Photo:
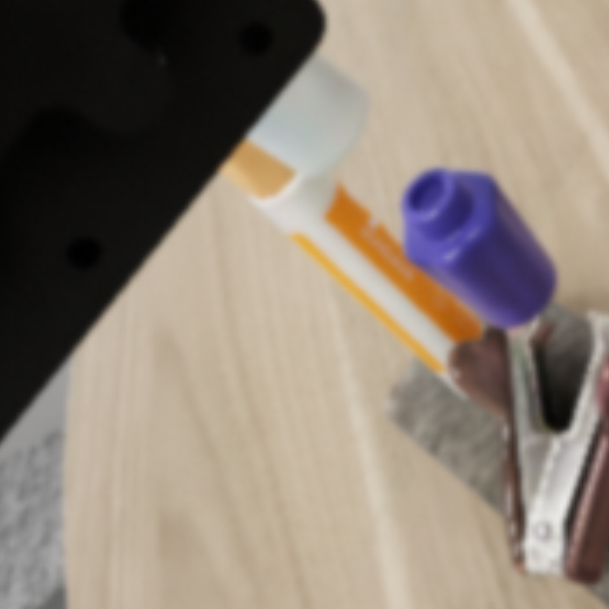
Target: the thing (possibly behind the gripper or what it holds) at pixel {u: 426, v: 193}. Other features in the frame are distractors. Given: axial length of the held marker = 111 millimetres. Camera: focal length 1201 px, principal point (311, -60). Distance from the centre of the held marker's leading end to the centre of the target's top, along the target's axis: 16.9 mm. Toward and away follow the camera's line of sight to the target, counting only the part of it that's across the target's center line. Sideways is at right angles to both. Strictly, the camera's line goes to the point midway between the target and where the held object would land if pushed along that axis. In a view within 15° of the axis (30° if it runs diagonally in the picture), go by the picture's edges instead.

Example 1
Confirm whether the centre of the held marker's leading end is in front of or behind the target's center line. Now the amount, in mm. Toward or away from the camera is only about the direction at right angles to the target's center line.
Behind, 7.0 mm
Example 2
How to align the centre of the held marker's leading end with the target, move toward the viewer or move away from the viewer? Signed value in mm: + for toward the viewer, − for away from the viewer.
7.0
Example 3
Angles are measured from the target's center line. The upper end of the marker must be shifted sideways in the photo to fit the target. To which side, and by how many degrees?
Right, 10°
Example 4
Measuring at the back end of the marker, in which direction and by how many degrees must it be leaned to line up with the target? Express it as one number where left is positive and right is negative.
-10°
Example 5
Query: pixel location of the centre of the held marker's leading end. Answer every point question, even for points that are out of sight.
(332, 129)
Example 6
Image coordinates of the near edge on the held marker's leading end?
(351, 150)
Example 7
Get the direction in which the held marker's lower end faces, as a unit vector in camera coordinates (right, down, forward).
[0.73, 0.56, 0.40]
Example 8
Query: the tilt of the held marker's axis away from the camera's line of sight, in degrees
61°
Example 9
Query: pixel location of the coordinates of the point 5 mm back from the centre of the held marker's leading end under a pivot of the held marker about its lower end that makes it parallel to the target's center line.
(314, 111)
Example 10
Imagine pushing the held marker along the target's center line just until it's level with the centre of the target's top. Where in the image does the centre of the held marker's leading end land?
(391, 189)
